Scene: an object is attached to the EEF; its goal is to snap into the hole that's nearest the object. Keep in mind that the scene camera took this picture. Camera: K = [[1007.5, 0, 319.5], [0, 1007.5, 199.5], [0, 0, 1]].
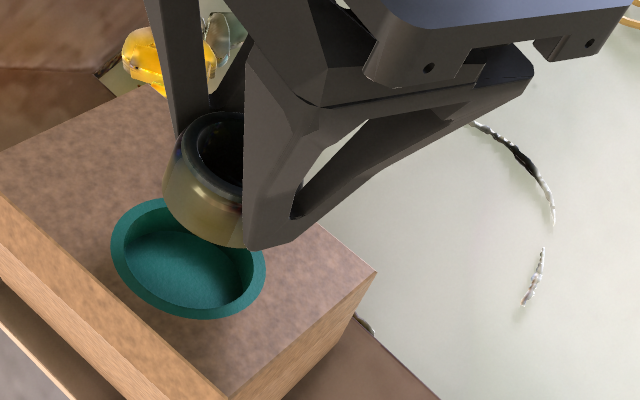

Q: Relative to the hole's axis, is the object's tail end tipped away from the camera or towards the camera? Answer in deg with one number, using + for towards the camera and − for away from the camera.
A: 0

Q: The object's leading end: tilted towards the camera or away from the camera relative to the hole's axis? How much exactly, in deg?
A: 0°
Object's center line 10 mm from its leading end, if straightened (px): (235, 174)
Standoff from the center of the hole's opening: 20 mm
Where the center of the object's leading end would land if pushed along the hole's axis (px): (205, 249)
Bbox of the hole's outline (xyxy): [123, 206, 253, 308]
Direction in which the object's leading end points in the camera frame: [-0.35, 0.67, 0.65]
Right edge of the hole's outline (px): (252, 279)

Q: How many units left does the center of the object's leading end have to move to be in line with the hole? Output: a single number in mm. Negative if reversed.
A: 3

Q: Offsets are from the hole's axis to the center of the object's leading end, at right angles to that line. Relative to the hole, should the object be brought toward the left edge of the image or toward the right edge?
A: It should be brought toward the left edge.

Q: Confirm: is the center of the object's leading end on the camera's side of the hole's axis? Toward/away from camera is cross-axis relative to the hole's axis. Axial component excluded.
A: No
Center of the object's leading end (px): (225, 200)
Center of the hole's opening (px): (189, 255)
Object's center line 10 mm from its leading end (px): (236, 174)
